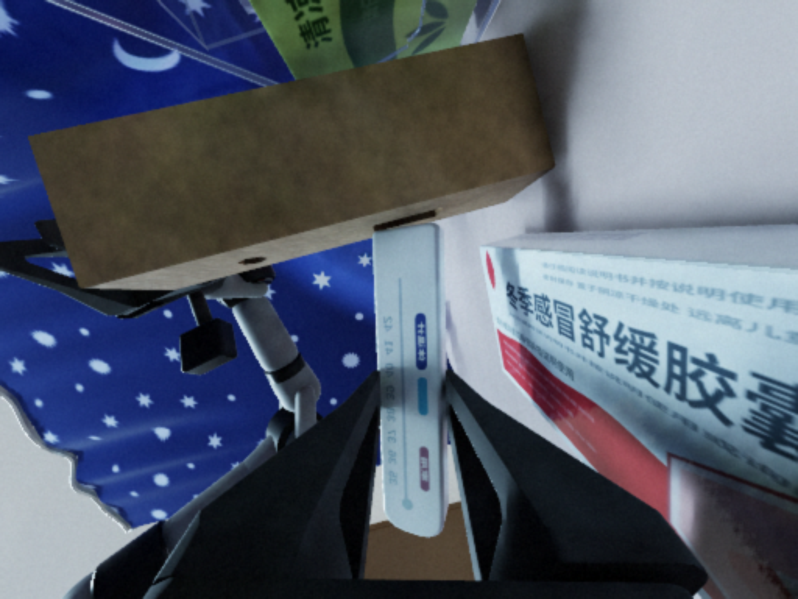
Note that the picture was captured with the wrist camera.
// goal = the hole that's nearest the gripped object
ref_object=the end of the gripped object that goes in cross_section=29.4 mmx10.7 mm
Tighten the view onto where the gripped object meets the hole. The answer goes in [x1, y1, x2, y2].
[150, 150, 520, 520]
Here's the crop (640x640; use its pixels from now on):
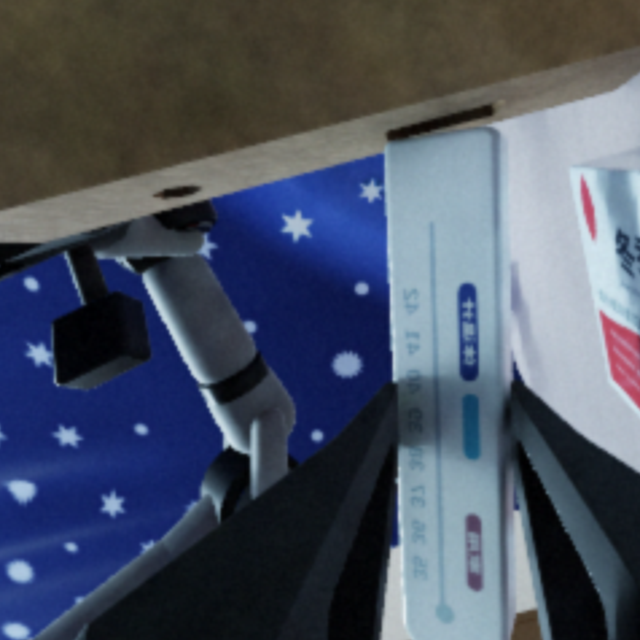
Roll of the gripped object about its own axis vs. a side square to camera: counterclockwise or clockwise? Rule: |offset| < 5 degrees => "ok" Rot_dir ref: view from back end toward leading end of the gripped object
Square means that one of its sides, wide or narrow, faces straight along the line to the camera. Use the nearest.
Counterclockwise
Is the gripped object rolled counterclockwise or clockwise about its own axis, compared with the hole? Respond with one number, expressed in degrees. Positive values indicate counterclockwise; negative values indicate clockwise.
+27.9
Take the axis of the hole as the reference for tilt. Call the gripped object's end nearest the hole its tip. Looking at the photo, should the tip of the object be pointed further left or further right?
It should be pointed further left.
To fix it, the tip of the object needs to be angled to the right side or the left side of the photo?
It needs to be angled to the left side.
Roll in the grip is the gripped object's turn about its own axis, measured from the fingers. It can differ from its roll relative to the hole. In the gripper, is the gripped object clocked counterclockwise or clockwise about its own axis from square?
Counterclockwise
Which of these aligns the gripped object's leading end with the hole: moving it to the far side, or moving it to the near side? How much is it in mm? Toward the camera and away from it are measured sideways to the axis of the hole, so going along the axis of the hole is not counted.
Unclear from this view: somewhere between 2.0 mm to the far side and 13.0 mm to the far side. I'd look again from closer, or from another side.
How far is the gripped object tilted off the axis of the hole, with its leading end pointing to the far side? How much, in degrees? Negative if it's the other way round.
-2.2
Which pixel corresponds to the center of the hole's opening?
[443, 122]
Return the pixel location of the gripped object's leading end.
[446, 133]
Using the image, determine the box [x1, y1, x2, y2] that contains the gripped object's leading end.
[390, 124, 504, 140]
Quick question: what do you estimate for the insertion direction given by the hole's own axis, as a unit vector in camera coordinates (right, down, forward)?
[-0.27, -0.96, -0.04]
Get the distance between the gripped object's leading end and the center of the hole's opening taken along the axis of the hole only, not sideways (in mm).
3.5
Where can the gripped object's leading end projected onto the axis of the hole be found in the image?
[447, 136]
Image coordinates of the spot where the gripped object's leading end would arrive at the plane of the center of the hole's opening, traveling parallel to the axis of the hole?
[442, 119]
